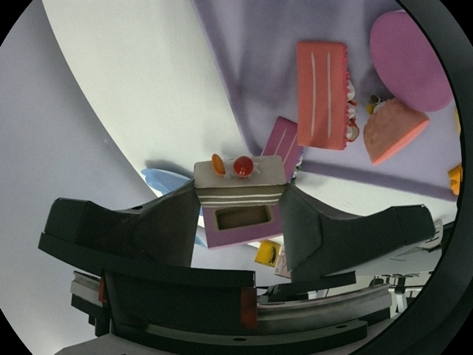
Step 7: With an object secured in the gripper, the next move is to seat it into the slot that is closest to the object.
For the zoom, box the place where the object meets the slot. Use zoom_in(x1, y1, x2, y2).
zoom_in(180, 110, 310, 240)
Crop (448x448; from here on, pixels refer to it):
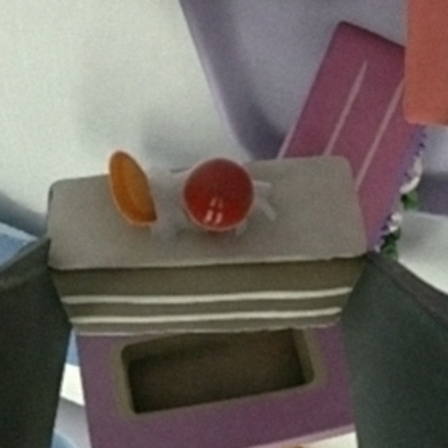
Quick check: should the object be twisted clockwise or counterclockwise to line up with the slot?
counterclockwise
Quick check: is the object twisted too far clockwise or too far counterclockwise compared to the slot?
clockwise
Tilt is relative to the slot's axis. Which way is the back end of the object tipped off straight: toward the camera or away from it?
The back end is tipped away from the camera.
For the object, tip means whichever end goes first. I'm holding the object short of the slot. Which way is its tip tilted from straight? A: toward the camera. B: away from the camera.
A
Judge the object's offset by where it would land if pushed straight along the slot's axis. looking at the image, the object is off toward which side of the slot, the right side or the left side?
the left side
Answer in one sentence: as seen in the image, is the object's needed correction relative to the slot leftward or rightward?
Its needed correction is rightward.
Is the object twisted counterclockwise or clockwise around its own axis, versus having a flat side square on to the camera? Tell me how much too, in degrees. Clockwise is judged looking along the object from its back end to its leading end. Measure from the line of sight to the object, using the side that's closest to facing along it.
counterclockwise, 6°
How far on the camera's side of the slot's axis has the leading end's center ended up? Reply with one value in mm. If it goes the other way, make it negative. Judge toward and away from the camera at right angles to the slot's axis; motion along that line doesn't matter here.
1.6
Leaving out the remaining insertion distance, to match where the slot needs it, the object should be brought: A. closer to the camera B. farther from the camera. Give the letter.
B
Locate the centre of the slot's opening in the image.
(217, 364)
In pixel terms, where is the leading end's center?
(201, 286)
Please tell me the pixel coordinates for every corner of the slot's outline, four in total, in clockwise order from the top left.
(118, 343), (297, 308), (317, 382), (130, 420)
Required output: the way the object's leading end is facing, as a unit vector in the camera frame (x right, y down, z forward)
[-0.01, 0.51, 0.86]
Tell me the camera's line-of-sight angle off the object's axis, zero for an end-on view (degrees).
26°
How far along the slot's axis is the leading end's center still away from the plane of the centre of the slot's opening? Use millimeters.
75.4 mm
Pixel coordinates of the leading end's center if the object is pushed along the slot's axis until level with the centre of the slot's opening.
(203, 368)
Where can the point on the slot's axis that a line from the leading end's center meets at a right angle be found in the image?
(221, 281)
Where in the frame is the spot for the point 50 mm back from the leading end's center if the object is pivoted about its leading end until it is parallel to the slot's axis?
(199, 178)
